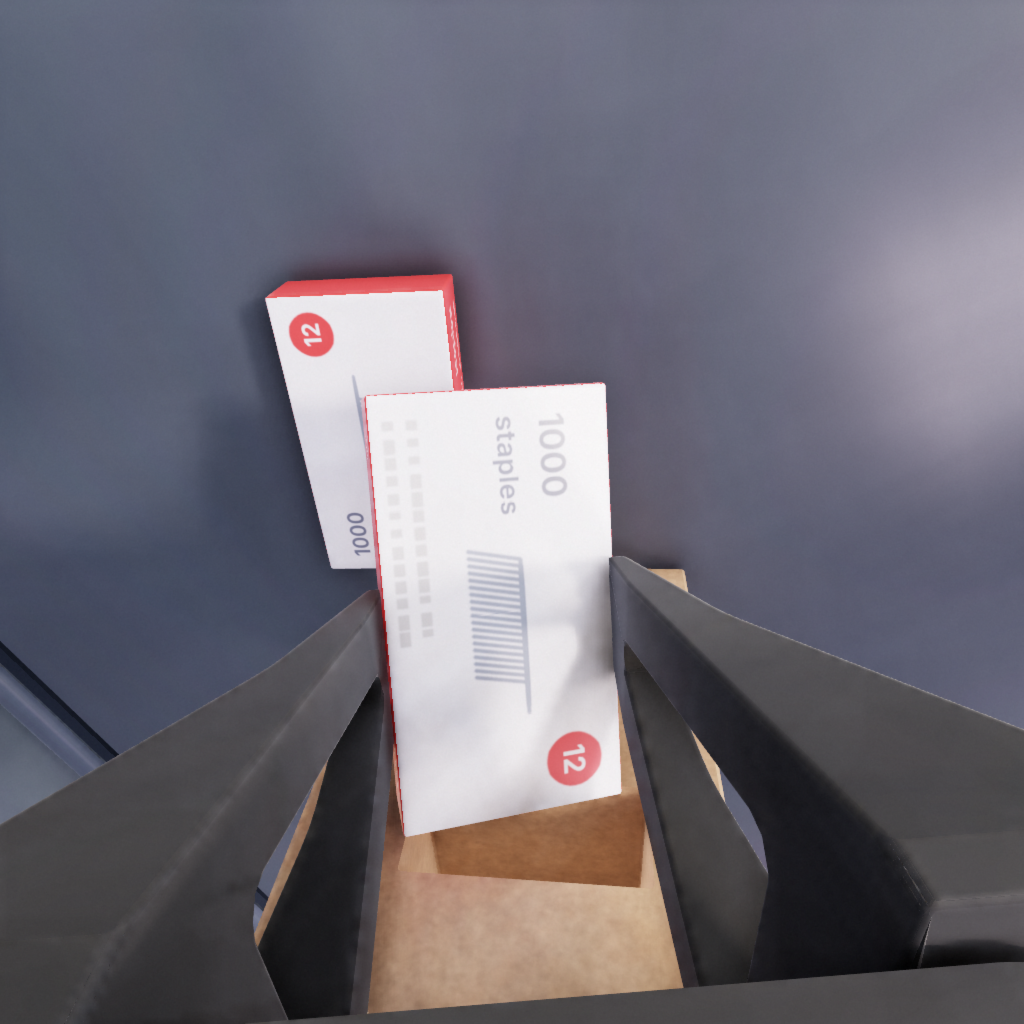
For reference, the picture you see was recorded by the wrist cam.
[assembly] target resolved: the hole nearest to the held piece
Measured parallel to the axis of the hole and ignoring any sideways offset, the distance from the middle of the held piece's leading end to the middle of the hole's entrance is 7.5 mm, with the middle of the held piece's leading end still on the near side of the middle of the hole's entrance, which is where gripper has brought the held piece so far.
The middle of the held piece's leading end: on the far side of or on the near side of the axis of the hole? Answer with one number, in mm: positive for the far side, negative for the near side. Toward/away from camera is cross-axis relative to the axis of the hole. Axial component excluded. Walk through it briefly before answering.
Leading end at [507, 795], hole at [528, 827]
Gap along the axis ≈ 7.5 mm
Pushed straight in, it lands at [510, 822]
Its miss has a component of 6.2 px to the far side
Scale that way ≈ 5.23 px/mm
Offset = 6.2 / 5.23 = 1.2 mm
=> +1.2
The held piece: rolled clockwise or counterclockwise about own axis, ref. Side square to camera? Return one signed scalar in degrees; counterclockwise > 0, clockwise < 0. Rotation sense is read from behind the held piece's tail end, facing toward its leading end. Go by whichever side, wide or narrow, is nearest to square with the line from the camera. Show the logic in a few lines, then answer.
Across its leading end, its midline runs from [400, 816] to [608, 775]
Square to the camera, that would run from [400, 803] to [614, 787]
So it's rolled about 12° counterclockwise
=> +12
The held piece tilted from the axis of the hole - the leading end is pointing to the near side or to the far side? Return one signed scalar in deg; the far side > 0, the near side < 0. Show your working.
If it were straight, the held piece would be seen about 36° from end-on
It's seen about 60° from end-on
Its tail end leans 60 - 36 = 24° to the far side, so its leading end points to the near side
=> -24
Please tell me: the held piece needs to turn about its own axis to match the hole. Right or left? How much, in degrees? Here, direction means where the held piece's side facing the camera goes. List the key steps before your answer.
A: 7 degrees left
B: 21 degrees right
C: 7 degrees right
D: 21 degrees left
Across its leading end, its midline runs from [400, 816] to [608, 775]
Matched to the hole, that would run from [403, 793] to [616, 796]
So it's rolled about 21° right
=> D
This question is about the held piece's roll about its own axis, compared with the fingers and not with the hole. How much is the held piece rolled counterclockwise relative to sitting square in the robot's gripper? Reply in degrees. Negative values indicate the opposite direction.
+13
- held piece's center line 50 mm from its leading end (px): [488, 501]
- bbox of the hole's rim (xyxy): [397, 775, 655, 888]
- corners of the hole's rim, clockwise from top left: [420, 775], [647, 787], [655, 888], [397, 870]
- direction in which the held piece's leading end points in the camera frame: [0.06, 0.99, 0.15]
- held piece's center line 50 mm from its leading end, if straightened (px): [486, 552]
